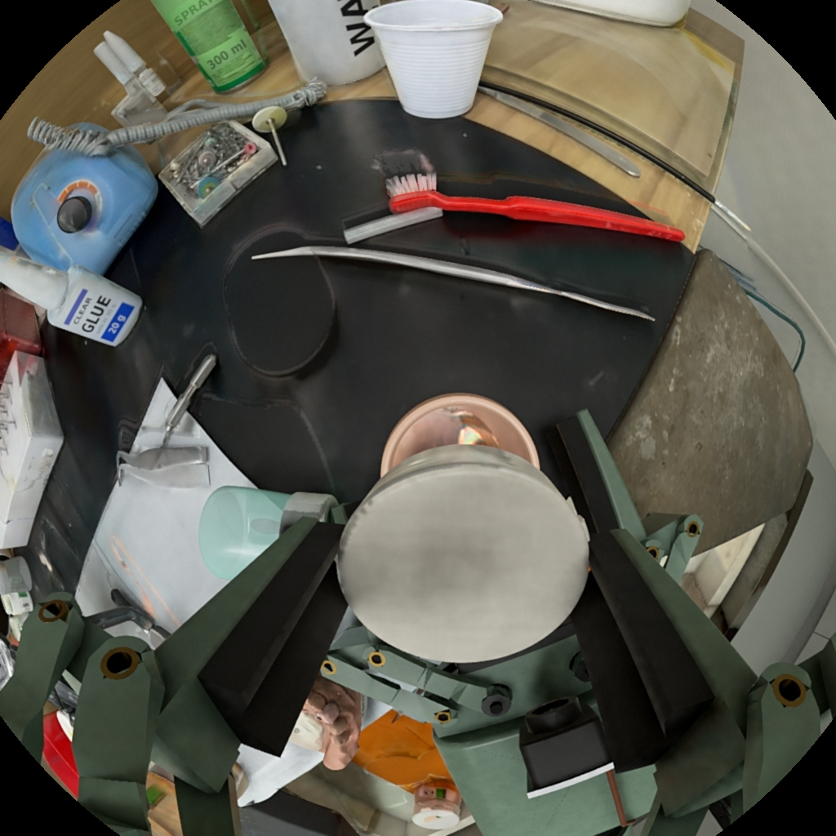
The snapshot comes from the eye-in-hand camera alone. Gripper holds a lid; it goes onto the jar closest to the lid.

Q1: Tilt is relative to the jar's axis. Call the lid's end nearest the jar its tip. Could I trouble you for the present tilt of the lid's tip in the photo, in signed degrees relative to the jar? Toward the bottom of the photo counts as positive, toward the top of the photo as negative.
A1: -19°

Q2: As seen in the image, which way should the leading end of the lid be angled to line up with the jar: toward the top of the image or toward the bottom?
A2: bottom

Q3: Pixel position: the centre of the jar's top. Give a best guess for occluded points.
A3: [460, 476]

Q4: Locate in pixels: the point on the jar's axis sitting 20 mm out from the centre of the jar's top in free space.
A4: [462, 481]

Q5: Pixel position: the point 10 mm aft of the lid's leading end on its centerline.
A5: [463, 567]

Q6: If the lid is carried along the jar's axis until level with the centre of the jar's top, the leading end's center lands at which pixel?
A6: [462, 532]

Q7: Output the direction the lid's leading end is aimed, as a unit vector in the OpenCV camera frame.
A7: [0.11, -0.22, 0.97]

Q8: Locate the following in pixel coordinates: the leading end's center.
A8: [463, 544]

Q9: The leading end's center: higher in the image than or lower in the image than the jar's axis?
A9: lower

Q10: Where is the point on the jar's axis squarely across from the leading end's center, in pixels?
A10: [461, 479]

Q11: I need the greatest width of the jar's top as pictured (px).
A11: 161

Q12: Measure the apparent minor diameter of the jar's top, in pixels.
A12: 157

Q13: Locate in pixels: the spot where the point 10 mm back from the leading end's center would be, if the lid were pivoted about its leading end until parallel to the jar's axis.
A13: [464, 555]

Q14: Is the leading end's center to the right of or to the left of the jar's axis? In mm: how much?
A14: 0.6 mm right
